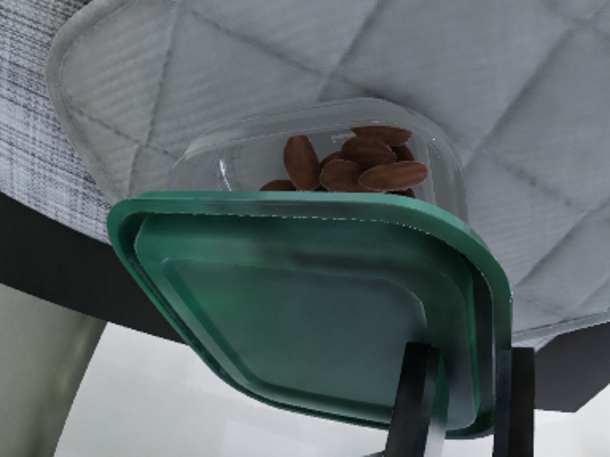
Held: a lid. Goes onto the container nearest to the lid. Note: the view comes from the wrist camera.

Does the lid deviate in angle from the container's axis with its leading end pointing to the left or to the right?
Right
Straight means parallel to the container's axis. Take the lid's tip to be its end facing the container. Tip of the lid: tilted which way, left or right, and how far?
12° to the right
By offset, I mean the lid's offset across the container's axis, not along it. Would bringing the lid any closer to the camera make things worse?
Yes
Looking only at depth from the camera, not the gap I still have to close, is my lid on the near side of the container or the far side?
It's on the near side.
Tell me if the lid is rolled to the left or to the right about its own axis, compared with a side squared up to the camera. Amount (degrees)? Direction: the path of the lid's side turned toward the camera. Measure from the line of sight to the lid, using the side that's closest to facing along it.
Left, 29°
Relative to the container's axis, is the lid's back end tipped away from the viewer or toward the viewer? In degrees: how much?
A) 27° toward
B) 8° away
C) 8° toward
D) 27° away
B
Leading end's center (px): x=317, y=329
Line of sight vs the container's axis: 45°
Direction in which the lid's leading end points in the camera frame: [0.20, -0.71, 0.68]
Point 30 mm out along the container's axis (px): x=313, y=344
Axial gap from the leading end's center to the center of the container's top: 31.1 mm
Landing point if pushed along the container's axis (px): x=331, y=242
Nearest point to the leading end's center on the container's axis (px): x=313, y=348
